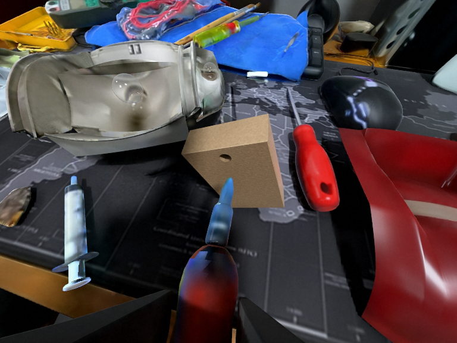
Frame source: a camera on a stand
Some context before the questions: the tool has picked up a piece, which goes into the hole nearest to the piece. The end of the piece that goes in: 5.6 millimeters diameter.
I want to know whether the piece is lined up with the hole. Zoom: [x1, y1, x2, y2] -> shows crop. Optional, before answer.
[180, 140, 310, 270]
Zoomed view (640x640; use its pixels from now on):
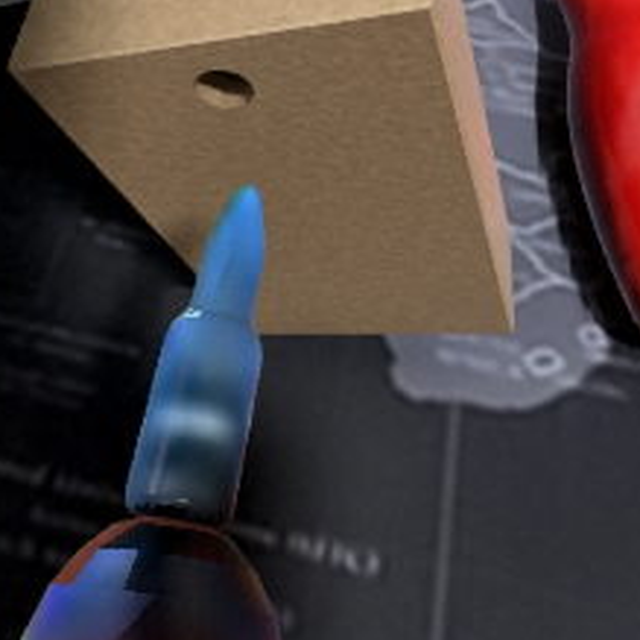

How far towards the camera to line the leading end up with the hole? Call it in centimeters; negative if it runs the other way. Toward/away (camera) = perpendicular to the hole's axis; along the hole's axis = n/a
-0.19

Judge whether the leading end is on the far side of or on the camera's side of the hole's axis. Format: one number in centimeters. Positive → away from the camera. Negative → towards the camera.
-0.19

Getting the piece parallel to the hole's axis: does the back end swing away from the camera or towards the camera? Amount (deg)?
0°
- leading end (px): [247, 187]
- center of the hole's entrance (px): [223, 89]
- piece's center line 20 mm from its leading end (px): [213, 399]
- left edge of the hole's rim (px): [192, 84]
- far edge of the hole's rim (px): [221, 107]
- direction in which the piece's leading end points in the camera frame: [0.15, -0.84, 0.53]
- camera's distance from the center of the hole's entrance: 8.3 cm

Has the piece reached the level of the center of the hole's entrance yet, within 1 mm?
no
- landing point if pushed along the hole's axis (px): [263, 85]
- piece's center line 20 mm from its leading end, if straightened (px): [215, 399]
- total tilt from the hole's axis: 0°
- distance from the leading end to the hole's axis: 0.44 cm
